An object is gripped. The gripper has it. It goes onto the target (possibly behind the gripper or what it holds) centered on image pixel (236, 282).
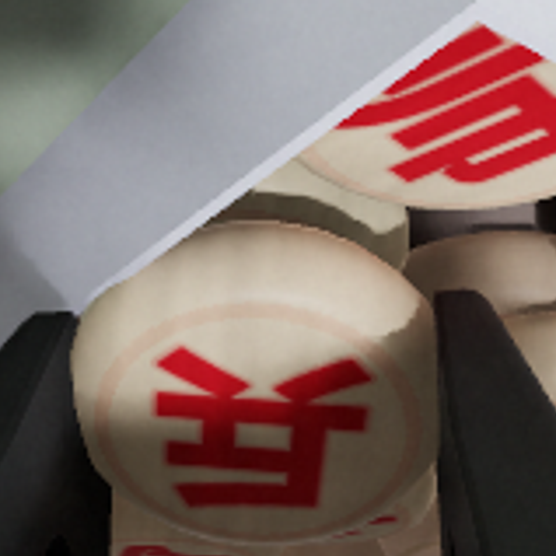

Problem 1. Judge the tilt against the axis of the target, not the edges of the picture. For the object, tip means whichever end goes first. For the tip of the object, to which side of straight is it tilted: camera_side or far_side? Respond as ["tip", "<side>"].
["tip", "far_side"]

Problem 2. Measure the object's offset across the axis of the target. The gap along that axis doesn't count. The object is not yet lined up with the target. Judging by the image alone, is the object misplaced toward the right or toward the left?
Toward the right

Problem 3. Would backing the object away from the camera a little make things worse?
No

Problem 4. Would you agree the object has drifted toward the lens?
Yes
